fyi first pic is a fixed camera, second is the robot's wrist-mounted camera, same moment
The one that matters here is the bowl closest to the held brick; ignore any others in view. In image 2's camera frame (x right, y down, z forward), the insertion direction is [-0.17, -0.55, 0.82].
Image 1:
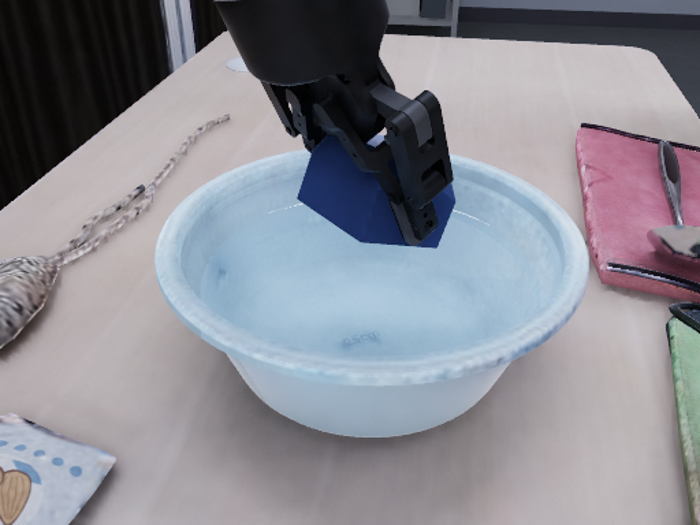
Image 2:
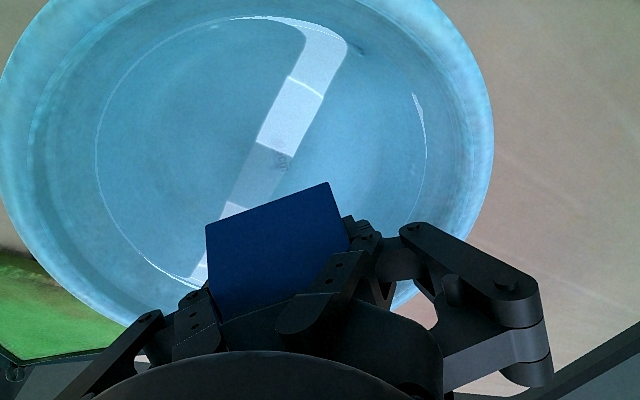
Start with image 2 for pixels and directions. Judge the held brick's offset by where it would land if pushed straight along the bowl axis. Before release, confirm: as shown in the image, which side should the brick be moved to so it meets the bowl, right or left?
Left
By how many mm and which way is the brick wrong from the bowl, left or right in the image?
2 mm right
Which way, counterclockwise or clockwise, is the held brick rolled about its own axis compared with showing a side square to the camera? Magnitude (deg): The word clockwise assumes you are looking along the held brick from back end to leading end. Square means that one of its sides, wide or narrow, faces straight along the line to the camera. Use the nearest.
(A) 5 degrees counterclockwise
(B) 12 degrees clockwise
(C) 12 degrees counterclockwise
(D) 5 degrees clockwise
C
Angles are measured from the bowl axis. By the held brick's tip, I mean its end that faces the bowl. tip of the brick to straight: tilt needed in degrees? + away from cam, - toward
+23°
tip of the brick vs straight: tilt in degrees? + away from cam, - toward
-23°
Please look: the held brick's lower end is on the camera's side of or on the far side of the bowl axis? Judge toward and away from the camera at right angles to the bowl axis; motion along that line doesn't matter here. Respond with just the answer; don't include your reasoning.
Camera's side
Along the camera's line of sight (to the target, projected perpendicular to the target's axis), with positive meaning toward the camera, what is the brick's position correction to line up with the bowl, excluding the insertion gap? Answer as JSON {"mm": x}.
{"mm": -2}
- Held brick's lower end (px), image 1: (366, 223)
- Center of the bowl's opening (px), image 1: (370, 247)
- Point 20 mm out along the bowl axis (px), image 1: (371, 219)
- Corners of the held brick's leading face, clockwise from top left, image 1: (295, 198), (371, 207), (437, 248), (360, 244)
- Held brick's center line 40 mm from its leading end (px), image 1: (389, 162)
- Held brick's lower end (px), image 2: (284, 230)
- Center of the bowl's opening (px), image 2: (279, 215)
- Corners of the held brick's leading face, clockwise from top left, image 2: (199, 225), (328, 180), (346, 233), (254, 264)
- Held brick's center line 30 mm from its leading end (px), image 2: (296, 280)
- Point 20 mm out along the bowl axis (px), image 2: (281, 237)
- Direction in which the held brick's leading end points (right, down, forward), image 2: [-0.26, -0.82, 0.52]
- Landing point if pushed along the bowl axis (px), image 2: (283, 213)
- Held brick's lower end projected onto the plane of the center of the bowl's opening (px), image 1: (366, 246)
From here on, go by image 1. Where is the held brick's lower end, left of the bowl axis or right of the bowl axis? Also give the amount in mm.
Left, 2 mm
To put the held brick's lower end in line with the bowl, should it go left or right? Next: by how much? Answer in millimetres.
Right, 2 mm
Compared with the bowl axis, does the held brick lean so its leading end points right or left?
Left
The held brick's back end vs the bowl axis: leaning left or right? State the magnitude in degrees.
Right, 18 degrees
